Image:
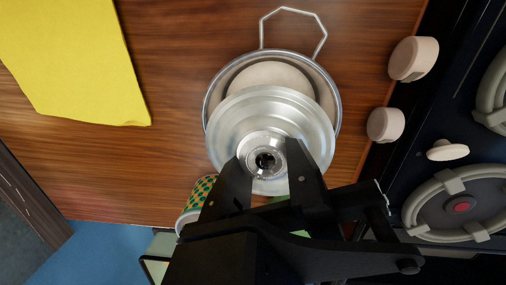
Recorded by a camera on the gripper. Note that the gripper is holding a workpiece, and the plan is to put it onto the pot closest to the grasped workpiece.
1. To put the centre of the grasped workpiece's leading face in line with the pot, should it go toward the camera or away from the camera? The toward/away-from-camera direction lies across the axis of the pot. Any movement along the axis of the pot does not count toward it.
Toward
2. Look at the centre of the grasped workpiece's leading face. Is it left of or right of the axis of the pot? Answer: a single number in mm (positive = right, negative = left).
-1.4
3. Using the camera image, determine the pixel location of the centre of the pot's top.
(269, 126)
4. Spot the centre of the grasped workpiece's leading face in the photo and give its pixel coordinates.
(267, 148)
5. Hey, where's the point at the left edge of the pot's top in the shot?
(201, 126)
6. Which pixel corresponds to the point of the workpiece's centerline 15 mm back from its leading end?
(265, 160)
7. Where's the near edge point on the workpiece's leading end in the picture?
(267, 83)
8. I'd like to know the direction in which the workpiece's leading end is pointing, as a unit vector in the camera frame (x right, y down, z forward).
[0.14, -0.50, 0.85]
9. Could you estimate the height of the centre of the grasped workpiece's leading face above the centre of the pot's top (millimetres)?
6.3 mm
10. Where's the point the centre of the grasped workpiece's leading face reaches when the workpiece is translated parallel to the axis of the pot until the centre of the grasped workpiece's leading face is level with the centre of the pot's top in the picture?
(267, 144)
